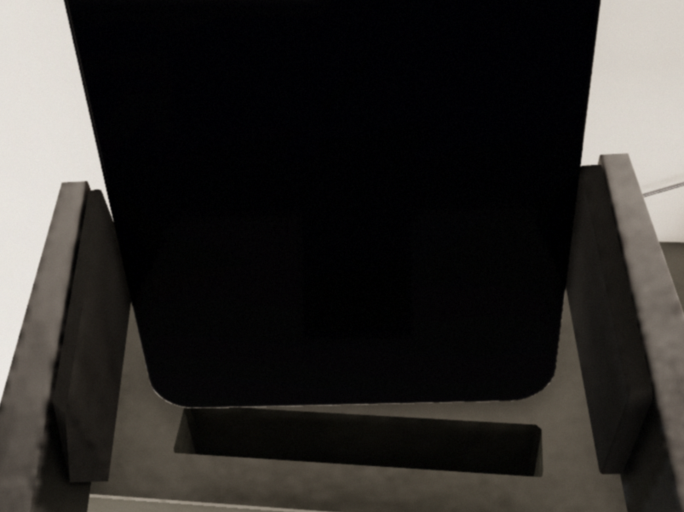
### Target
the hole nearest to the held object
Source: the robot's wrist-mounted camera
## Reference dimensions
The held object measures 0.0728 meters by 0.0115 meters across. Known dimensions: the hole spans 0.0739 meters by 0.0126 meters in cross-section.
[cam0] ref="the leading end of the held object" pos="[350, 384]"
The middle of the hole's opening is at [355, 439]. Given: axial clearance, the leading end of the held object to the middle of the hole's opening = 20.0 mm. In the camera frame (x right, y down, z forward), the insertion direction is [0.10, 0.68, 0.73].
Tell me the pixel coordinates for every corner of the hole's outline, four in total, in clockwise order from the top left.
[184, 404], [541, 425], [543, 477], [172, 452]
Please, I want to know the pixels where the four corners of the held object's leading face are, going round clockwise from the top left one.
[178, 368], [527, 359], [535, 402], [170, 410]
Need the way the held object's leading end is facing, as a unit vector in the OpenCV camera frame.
[0.08, 0.77, 0.63]
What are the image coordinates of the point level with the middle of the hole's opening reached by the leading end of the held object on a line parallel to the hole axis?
[354, 447]
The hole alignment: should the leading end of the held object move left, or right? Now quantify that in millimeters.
0 mm
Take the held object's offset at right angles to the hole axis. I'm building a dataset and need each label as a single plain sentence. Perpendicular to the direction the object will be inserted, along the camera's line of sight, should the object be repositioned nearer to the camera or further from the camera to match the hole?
It should be repositioned further from the camera.
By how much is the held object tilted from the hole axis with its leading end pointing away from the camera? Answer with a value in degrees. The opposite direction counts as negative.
-7
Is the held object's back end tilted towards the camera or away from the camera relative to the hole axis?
Away
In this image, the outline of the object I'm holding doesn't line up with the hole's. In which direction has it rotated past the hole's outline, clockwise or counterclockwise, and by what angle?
Counterclockwise, 6°.
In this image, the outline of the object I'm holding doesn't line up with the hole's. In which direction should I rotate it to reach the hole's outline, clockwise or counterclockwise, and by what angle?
Clockwise, 6°.
